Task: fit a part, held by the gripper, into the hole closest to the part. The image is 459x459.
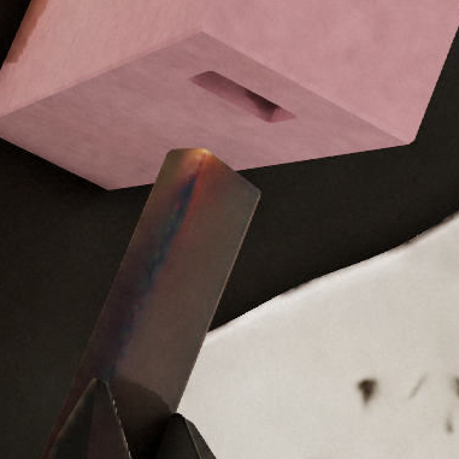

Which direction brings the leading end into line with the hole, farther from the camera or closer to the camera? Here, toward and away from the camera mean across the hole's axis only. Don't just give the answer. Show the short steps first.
Leading end at [216, 168], hole at [242, 97]
Gap along the axis ≈ 7.5 mm
Pushed straight in, it lands at [241, 106]
Its miss has a component of 8.3 px farther from the camera
Scale that way ≈ 2.64 px/mm
Offset = 8.3 / 2.64 = 3.1 mm
Final answer: closer

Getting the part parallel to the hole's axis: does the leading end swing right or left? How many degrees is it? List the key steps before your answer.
Leading end at [216, 168]
20 mm back along its center line: [148, 336]
If it were straight, that would be at [146, 339]
The difference has a component of 1.4 px right
At about 9.51 px/mm, that's 1.4 / 9.51 = 0.1 mm
Its rear end leans asin(0.1 / 20) = 0° that way
Final answer: 0°

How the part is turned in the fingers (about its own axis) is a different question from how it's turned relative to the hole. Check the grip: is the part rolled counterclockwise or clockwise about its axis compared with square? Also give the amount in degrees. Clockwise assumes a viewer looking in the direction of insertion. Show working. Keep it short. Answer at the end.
Across its leading end, its midline runs from [185, 145] to [246, 191]
Square in the fingers, that would run from [177, 146] to [254, 189]
So it's rolled about 18° clockwise
Final answer: clockwise, 18°

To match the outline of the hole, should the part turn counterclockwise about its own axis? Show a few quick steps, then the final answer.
Across its leading end, its midline runs from [185, 145] to [246, 191]
Matched to the hole, that would run from [177, 147] to [254, 189]
So it's rolled about 18° clockwise
Final answer: yes

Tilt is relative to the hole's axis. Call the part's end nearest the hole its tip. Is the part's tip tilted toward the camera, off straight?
No.

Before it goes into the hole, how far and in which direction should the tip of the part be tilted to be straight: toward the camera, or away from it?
7° toward the camera

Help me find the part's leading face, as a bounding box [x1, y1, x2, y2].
[166, 144, 265, 191]

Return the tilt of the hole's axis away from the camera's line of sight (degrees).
73°

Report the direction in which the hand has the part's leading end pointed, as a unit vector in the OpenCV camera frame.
[0.37, -0.90, 0.25]

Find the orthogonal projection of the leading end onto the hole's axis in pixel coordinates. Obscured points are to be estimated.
[216, 161]
